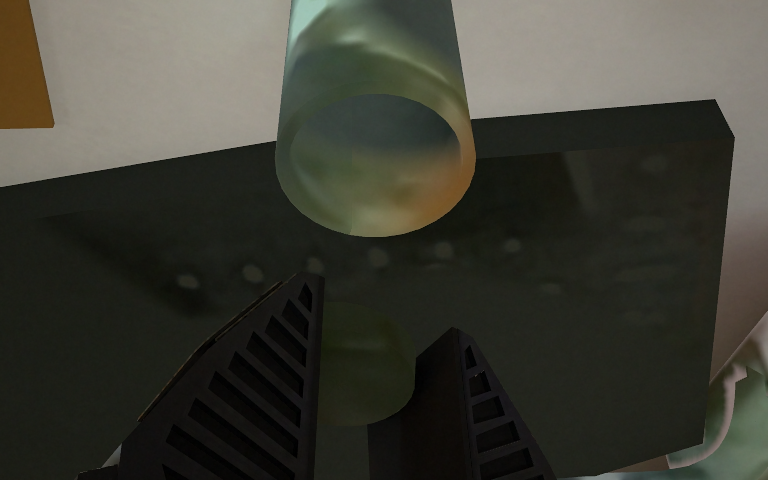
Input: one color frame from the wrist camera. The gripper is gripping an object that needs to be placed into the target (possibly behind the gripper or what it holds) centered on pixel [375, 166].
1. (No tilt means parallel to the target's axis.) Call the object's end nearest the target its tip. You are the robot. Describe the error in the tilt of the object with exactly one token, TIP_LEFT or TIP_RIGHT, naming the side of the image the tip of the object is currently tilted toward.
TIP_RIGHT
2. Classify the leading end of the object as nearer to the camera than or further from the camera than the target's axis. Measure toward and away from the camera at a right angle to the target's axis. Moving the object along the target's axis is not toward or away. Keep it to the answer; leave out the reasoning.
Further
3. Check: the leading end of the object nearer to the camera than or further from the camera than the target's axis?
Further
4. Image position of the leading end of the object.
[341, 351]
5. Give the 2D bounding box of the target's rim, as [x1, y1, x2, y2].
[288, 94, 461, 228]
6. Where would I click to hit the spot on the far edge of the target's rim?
[374, 229]
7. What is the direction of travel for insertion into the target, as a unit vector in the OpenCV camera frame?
[-0.02, -0.70, 0.72]
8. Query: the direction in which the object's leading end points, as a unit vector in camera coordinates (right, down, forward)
[0.06, -0.68, 0.73]
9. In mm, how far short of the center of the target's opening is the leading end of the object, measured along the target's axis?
32.2 mm
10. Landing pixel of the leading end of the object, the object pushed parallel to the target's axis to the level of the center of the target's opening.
[343, 224]
